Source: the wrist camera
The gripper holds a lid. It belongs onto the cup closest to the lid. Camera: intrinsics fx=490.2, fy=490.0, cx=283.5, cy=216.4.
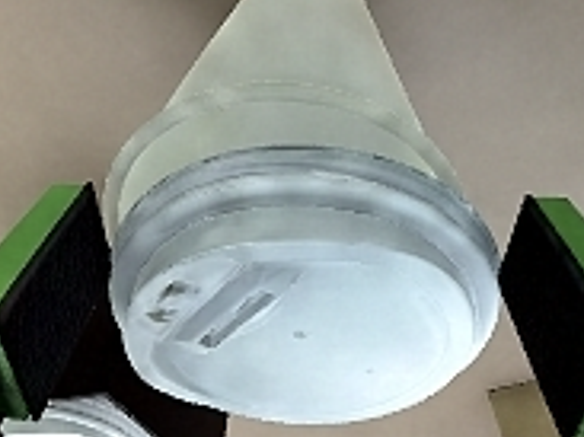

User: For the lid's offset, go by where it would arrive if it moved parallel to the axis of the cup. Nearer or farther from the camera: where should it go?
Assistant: nearer
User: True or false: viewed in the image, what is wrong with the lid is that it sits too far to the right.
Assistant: True
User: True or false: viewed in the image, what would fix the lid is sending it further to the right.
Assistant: False
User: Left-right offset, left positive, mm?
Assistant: -5.3 mm
